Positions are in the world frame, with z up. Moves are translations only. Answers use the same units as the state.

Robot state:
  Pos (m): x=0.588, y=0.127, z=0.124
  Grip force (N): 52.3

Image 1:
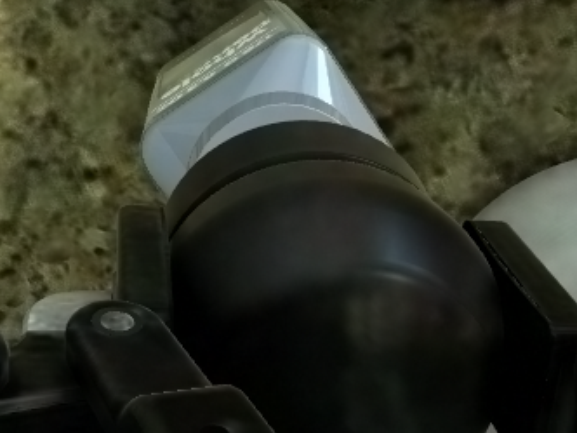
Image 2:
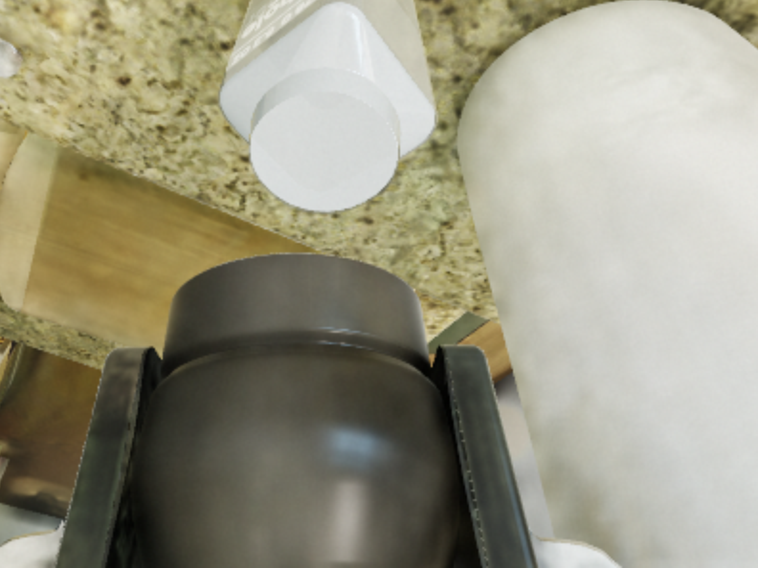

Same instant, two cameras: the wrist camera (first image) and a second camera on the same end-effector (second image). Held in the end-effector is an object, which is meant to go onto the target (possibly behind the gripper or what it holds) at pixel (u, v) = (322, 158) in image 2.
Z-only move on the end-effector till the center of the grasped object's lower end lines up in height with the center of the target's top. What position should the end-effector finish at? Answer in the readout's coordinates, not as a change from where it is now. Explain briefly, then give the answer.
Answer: Now at x=0.588, y=0.127, z=0.124
Move by x=0.000, y=0.000, z=-0.059
x: 0.588 + 0.000 = 0.588
y: 0.127 + 0.000 = 0.127
z: 0.124 - 0.059 = 0.065
Answer: x=0.588, y=0.127, z=0.065
